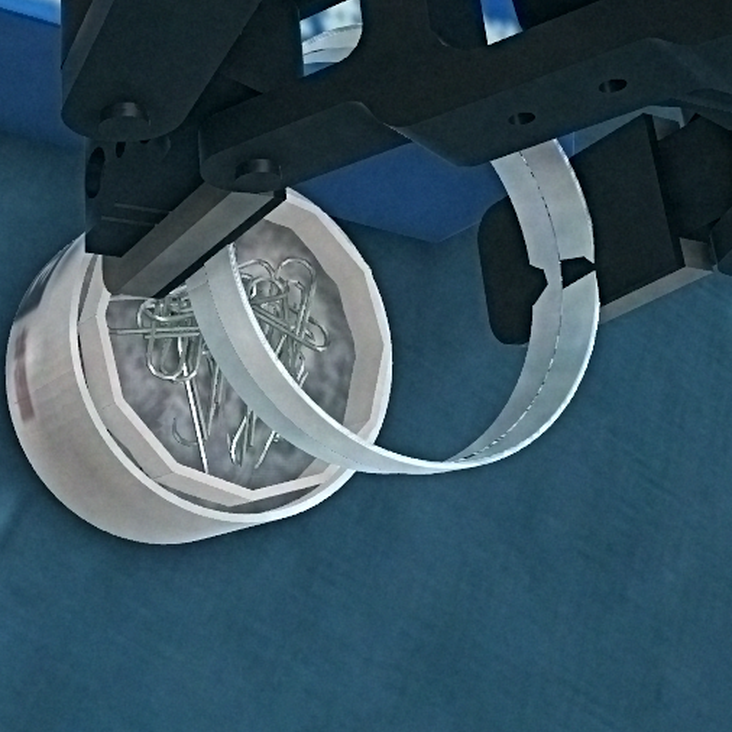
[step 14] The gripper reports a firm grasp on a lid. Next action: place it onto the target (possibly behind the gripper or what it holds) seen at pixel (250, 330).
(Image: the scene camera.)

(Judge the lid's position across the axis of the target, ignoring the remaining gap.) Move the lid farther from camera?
No
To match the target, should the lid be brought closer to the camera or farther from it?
Closer
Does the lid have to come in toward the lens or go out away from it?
in
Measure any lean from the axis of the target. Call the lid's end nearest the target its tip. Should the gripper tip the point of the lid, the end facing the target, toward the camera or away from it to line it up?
Away from it
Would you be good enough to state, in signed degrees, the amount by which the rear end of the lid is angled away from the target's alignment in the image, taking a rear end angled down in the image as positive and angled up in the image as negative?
+3°
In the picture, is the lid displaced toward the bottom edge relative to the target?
No
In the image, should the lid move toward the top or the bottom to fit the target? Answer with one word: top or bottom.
bottom
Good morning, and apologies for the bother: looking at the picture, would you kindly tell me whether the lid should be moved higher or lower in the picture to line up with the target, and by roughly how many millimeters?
Lower, by 2 mm
